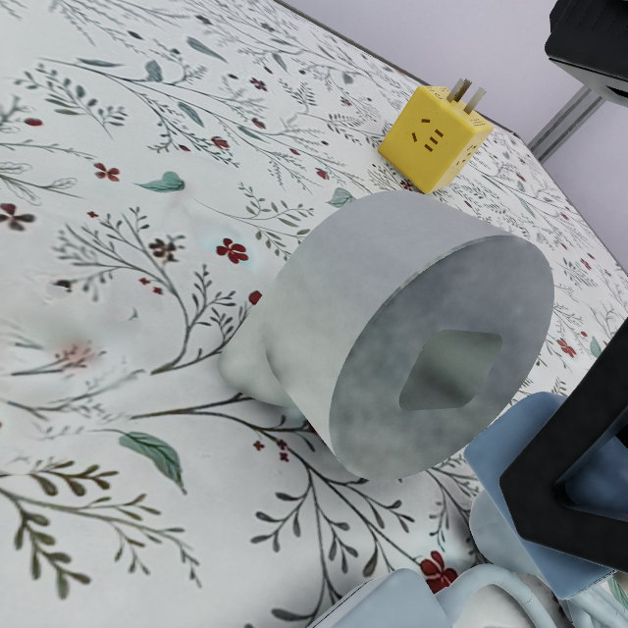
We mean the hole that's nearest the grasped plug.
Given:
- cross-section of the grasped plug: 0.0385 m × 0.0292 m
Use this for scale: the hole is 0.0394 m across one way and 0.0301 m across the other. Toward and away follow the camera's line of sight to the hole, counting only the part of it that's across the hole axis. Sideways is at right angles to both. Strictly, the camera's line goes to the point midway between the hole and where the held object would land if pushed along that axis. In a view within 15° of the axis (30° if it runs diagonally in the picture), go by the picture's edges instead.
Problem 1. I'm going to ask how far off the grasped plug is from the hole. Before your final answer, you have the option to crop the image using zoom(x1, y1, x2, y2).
zoom(318, 200, 628, 510)
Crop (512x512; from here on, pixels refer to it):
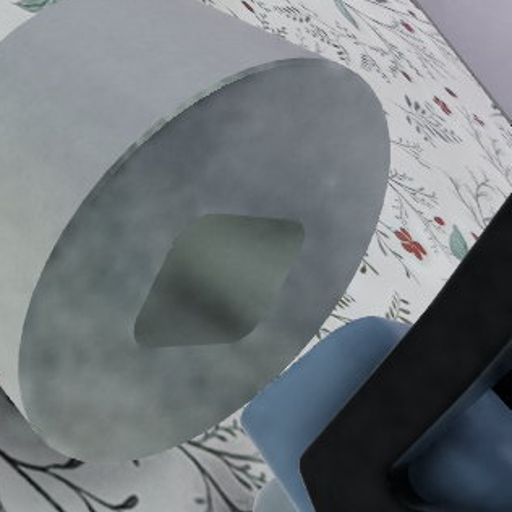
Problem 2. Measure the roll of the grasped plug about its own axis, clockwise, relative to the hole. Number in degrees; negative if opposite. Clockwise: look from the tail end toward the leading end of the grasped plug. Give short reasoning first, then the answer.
Across its leading end, its midline runs from (276, 422) to (404, 318)
Matched to the hole, that would run from (284, 421) to (397, 317)
So it's rolled about 10° clockwise
Answer: 10
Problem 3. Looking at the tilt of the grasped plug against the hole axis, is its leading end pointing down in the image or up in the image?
Up
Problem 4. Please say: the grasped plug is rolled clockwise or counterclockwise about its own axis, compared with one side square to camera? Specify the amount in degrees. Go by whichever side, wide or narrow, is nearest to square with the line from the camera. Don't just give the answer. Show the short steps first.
Across its leading end, its midline runs from (276, 422) to (404, 318)
Square to the camera, that would run from (267, 419) to (410, 323)
So it's rolled about 18° counterclockwise
Answer: Counterclockwise, 18 degrees
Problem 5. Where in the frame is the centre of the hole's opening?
(222, 283)
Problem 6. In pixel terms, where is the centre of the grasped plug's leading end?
(337, 372)
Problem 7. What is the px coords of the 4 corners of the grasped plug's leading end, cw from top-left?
(219, 420), (354, 305), (444, 328), (324, 423)
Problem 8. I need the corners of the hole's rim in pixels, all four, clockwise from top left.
(188, 210), (316, 222), (251, 342), (121, 349)
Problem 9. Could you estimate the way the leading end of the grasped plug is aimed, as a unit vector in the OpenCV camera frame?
[-0.38, -0.68, 0.63]
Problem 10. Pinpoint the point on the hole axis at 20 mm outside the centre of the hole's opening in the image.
(301, 345)
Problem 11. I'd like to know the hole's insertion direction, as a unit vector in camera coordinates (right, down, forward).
[-0.49, -0.47, 0.73]
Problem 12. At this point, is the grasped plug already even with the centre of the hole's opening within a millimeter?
No
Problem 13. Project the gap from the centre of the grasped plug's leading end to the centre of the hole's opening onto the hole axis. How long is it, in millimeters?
27.7 mm
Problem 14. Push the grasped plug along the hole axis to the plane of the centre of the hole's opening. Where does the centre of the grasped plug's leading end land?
(224, 282)
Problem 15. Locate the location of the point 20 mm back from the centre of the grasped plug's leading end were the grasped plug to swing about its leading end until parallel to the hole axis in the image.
(442, 456)
